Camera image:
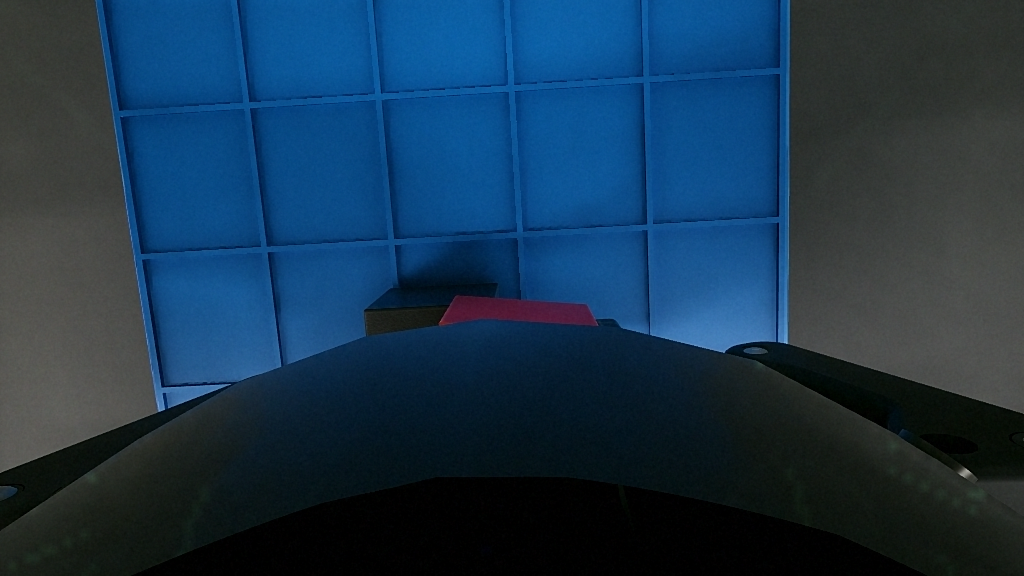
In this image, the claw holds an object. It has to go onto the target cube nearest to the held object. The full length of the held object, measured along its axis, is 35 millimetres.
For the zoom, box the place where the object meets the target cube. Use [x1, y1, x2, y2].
[280, 26, 830, 576]
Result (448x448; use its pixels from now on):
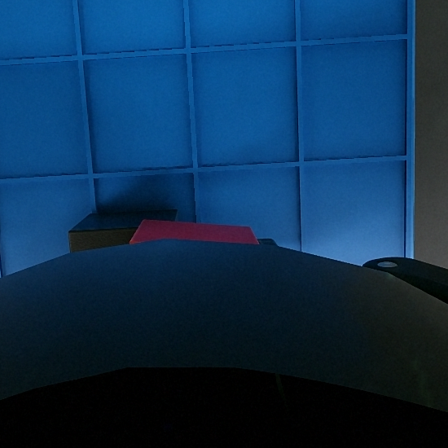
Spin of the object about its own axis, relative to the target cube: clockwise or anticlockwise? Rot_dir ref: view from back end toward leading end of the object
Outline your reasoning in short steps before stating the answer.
Across its leading end, its midline runs from (139, 271) to (246, 278)
Matched to the target cube, that would run from (139, 277) to (246, 272)
So it's rolled about 7° clockwise
=> Clockwise
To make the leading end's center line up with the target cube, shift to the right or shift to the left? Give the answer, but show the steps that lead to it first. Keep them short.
Leading end at (193, 275), target cube at (124, 279)
Gap along the axis ≈ 2.6 mm
Pushed straight on, it lands at (193, 272)
Its miss has a component of 64.7 px to the right
Scale that way ≈ 3.0 px/mm
Offset = 64.7 / 3.0 = 21.6 mm
=> Left
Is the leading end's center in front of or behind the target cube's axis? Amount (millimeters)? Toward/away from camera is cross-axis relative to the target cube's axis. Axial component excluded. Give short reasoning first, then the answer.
Leading end at (193, 275), target cube at (124, 279)
Gap along the axis ≈ 2.6 mm
Pushed straight on, it lands at (193, 272)
Its miss has a component of 24.4 px toward the viewer
Scale that way ≈ 2.9 px/mm
Offset = 24.4 / 2.9 = 8.4 mm
=> 8.4 mm in front
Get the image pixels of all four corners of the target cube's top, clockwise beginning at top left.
(66, 230), (173, 225), (180, 327), (76, 332)
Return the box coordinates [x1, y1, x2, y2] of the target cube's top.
[66, 225, 180, 332]
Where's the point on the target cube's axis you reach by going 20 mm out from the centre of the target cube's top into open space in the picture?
(114, 299)
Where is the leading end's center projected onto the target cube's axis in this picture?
(123, 282)
